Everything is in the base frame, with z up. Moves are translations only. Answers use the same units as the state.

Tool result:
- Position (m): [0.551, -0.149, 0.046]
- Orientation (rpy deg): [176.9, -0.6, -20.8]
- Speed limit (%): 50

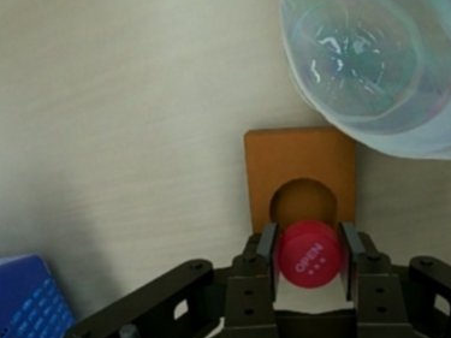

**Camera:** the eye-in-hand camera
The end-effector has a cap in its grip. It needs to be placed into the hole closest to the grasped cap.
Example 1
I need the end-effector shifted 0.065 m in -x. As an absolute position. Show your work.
Now at [0.551, -0.149, 0.046]
Move by [-0.065, 0.000, 0.000]
x: 0.551 - 0.065 = 0.486
y: -0.149 + 0.000 = -0.149
z: 0.046 + 0.000 = 0.046
Final answer: [0.486, -0.149, 0.046]
